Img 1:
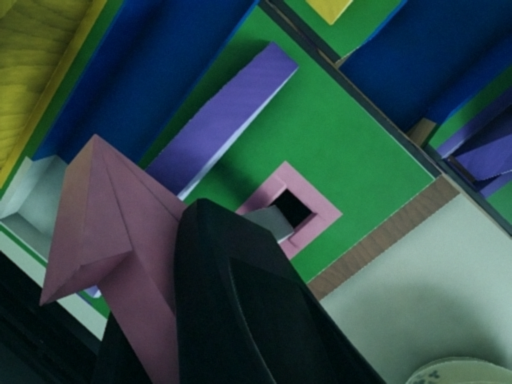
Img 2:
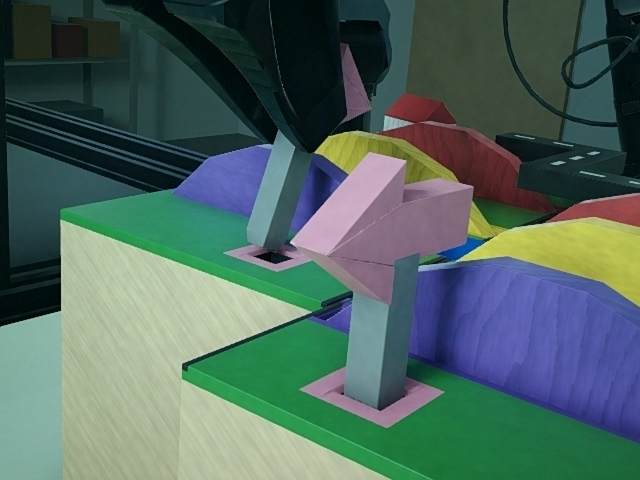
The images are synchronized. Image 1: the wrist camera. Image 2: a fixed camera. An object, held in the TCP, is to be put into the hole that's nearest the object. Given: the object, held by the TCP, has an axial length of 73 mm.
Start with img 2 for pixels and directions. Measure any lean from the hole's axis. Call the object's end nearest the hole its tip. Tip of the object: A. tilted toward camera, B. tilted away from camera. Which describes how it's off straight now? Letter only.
A
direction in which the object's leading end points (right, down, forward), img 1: [0.39, -0.06, 0.92]
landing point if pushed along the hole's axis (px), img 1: (277, 223)
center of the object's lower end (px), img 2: (262, 246)
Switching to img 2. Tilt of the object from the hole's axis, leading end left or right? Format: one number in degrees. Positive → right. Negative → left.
-14.0
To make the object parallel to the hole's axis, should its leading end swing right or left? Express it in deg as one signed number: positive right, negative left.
14.0
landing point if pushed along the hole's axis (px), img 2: (262, 251)
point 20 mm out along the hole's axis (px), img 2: (277, 196)
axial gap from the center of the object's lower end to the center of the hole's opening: 1.7 mm
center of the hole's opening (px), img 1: (287, 213)
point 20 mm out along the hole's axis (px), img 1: (278, 242)
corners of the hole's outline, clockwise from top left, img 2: (246, 253), (271, 246), (299, 255), (275, 263)
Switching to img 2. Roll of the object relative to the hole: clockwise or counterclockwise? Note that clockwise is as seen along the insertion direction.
clockwise
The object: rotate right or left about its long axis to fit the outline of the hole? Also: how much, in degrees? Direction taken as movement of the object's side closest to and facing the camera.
right, 5.0 degrees
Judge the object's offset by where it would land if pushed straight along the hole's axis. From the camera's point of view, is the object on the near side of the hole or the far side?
The far side.
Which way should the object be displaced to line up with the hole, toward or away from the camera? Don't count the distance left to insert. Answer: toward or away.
toward
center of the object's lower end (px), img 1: (277, 225)
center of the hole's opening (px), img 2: (273, 254)
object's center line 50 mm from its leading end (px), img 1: (184, 266)
